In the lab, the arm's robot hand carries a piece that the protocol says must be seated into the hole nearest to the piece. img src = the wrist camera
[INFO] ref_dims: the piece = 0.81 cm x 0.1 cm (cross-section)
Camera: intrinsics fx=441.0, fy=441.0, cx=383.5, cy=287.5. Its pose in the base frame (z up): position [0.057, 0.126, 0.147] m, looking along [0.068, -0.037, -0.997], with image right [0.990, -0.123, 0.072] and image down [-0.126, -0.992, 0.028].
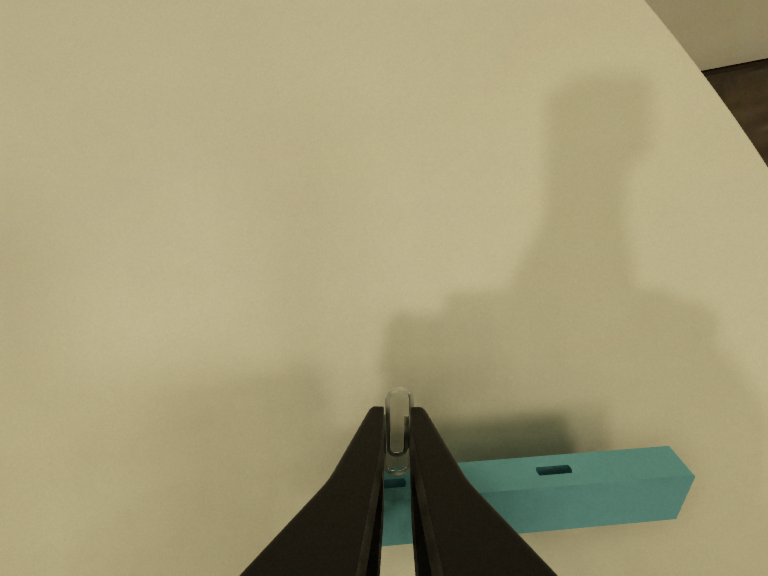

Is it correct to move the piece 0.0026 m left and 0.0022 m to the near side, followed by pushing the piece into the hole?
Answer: Yes. It's already straight, so go ahead.
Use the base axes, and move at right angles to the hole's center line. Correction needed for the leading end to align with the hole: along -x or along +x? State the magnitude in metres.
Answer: -x, 0.0028 m
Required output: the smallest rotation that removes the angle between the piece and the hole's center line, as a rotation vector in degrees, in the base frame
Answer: [1, 0, 0]
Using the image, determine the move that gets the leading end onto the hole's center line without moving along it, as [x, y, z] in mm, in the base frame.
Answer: [-2.8, -0.6, 1.7]
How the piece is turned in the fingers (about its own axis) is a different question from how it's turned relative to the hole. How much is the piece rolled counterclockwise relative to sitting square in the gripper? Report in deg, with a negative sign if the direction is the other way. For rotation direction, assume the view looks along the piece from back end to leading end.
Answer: 5.3
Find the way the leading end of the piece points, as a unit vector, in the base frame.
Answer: [-0.07, -0.90, -0.42]
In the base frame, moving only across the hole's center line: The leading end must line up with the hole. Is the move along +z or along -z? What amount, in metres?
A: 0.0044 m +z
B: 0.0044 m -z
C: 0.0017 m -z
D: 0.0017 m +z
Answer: D
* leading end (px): (397, 474)
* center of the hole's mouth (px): (387, 483)
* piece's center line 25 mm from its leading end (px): (397, 401)
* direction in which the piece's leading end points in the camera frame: [0.01, 0.89, 0.45]
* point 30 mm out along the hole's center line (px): (386, 394)
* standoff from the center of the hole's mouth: 0.0008 m
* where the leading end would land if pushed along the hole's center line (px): (397, 476)
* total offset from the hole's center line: 0.0034 m
